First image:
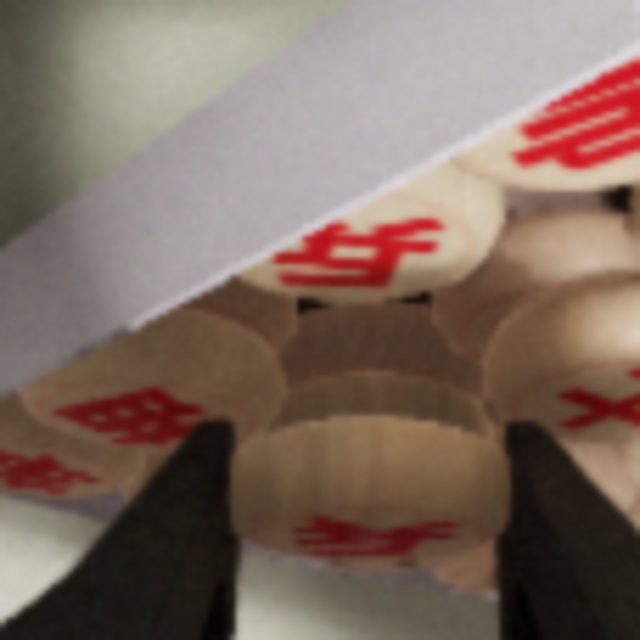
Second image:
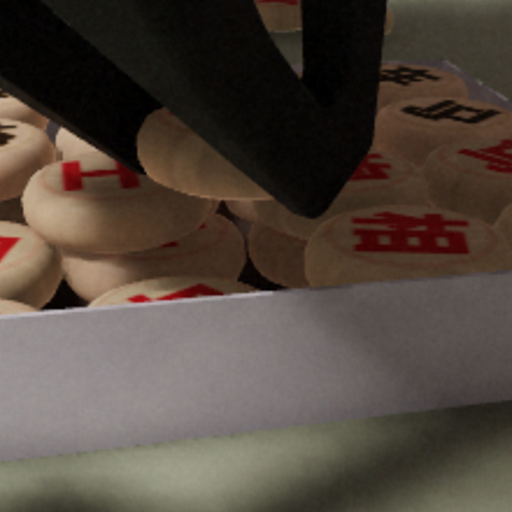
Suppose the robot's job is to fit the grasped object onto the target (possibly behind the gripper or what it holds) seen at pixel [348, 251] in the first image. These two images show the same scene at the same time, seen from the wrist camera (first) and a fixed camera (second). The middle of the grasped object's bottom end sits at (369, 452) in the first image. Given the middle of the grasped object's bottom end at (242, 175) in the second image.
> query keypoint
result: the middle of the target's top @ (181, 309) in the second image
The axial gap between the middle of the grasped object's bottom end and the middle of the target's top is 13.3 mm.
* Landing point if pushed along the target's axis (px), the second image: (243, 268)
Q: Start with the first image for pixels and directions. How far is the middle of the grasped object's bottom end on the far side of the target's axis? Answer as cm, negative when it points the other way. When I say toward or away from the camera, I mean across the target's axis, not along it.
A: 1.46
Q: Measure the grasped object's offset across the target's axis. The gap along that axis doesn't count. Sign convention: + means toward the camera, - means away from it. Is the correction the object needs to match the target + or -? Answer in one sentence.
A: The correction is +.
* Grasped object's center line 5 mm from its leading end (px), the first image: (369, 505)
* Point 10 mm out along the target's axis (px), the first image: (347, 360)
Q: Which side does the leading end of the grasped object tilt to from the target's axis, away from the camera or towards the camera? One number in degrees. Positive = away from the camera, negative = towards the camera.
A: -1
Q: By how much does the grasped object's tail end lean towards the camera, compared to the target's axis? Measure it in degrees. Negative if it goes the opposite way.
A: -1
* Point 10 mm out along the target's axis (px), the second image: (179, 234)
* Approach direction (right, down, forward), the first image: [0.01, -0.84, 0.55]
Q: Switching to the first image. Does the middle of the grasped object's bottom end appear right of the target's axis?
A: Yes
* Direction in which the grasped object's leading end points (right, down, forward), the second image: [-0.04, 0.94, 0.34]
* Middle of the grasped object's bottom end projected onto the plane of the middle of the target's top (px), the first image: (369, 320)
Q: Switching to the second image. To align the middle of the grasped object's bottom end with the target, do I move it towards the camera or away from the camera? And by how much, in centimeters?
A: Towards, 1.24 cm
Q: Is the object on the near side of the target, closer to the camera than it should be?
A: No
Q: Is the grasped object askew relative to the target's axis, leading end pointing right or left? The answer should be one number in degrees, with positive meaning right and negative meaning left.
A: -1
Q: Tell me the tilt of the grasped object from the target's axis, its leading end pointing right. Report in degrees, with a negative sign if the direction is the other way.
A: -1
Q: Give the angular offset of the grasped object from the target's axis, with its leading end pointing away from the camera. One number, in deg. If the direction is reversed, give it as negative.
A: -1
